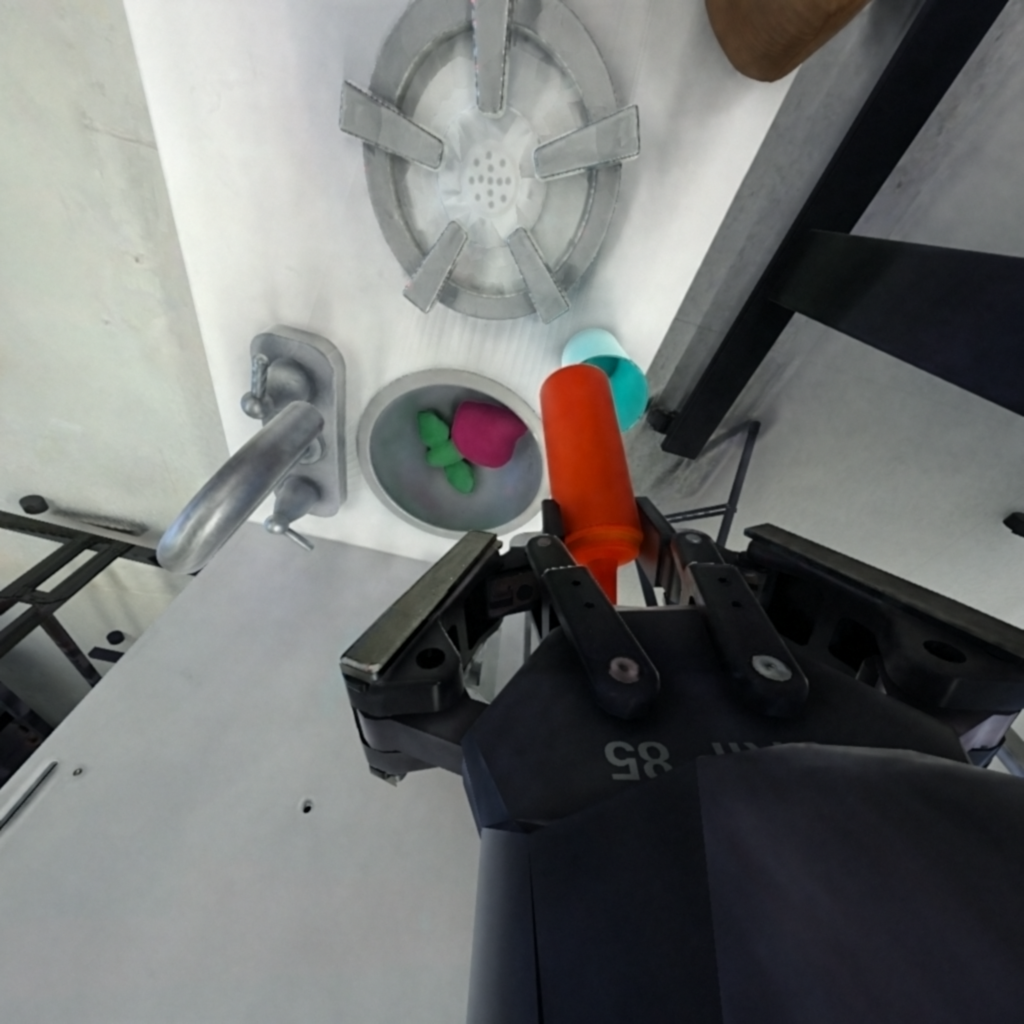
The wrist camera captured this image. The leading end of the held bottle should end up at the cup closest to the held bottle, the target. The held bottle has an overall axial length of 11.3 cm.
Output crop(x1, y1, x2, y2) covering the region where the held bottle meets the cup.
crop(430, 280, 880, 730)
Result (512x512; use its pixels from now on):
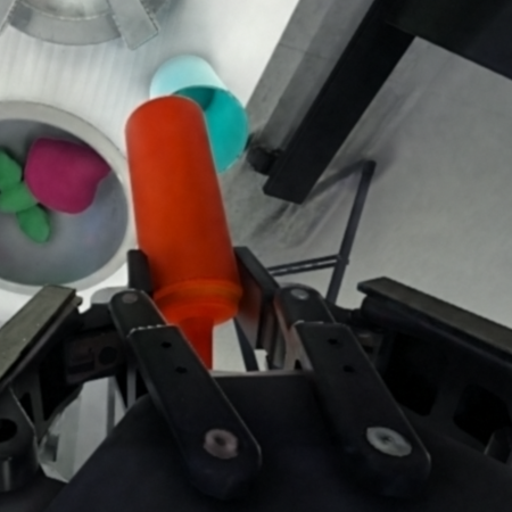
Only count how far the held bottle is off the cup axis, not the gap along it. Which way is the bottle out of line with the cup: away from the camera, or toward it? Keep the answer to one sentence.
It is out of line toward the camera.
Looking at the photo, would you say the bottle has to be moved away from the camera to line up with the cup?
Yes
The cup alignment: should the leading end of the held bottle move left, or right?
right
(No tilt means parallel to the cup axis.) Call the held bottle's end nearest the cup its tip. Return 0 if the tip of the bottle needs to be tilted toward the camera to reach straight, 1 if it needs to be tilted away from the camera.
1
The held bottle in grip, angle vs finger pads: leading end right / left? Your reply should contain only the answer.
left
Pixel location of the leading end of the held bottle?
[164, 126]
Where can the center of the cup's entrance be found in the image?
[195, 137]
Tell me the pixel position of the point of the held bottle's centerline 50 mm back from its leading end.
[178, 218]
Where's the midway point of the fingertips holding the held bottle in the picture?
[185, 270]
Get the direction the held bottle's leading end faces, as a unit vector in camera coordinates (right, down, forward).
[-0.04, -0.88, 0.48]
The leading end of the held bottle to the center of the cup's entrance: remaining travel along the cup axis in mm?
10 mm
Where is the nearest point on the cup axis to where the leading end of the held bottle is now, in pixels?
[198, 145]
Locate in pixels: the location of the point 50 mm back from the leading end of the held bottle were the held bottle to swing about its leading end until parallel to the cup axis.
[171, 181]
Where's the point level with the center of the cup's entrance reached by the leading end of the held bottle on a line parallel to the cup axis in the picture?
[162, 117]
